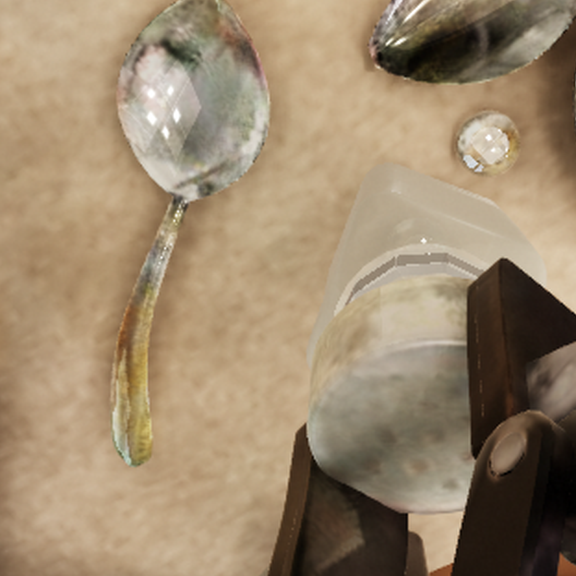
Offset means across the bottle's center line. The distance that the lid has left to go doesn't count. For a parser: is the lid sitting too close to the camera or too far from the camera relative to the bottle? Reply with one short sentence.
It is too close to the camera.

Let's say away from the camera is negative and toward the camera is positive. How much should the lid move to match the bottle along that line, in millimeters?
-1.5 mm

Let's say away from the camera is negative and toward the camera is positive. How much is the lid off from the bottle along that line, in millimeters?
+1.5 mm

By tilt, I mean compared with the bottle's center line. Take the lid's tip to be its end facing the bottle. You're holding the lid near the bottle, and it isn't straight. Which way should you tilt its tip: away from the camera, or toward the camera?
away

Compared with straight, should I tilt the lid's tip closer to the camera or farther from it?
Farther from the camera.

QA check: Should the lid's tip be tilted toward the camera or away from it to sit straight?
The tip should be tilted 26° away from the camera.
